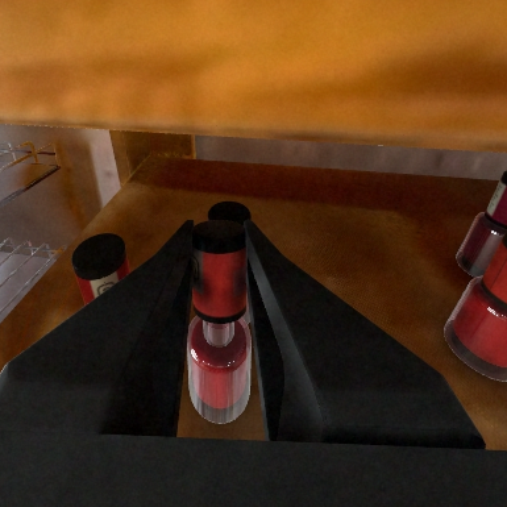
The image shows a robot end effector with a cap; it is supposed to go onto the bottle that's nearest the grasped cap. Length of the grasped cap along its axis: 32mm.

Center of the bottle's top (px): (218, 313)
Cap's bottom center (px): (219, 305)
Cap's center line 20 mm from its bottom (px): (219, 256)
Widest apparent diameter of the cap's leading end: 53 px
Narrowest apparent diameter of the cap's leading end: 34 px
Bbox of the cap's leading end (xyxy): [193, 289, 246, 323]
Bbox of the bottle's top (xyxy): [202, 298, 234, 329]
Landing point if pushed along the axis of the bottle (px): (219, 312)
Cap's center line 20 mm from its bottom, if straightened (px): (219, 269)
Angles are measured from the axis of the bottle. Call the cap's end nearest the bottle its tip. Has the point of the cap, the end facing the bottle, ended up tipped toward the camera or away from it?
Toward the camera
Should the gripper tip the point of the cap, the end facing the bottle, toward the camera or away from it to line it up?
Away from it
